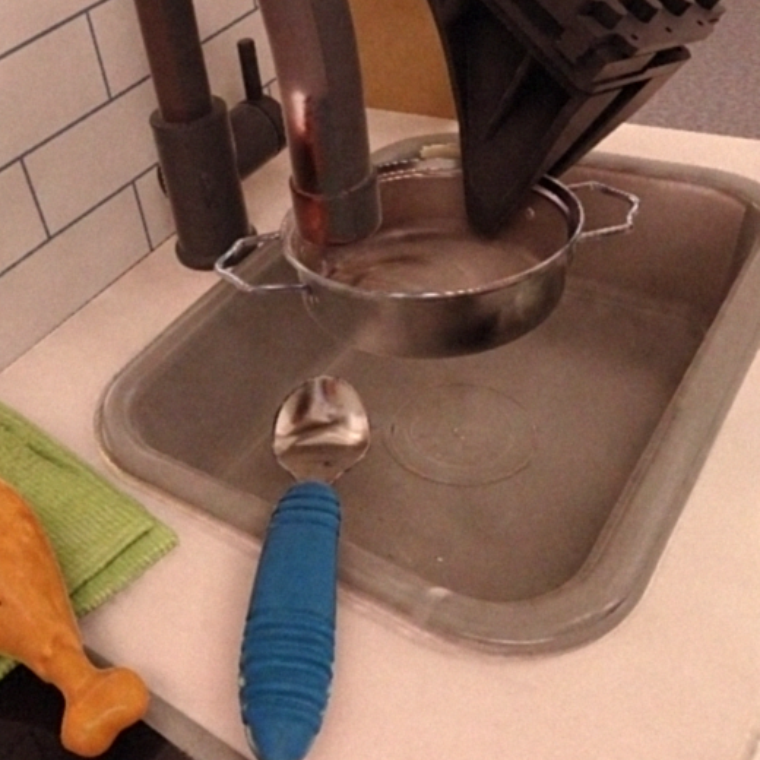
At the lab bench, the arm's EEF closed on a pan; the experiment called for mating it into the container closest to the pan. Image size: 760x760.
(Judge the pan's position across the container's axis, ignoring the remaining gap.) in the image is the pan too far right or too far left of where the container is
too far left

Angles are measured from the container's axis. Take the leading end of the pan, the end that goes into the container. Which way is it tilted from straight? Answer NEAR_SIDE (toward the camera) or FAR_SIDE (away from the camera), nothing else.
NEAR_SIDE

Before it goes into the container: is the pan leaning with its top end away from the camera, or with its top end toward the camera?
away
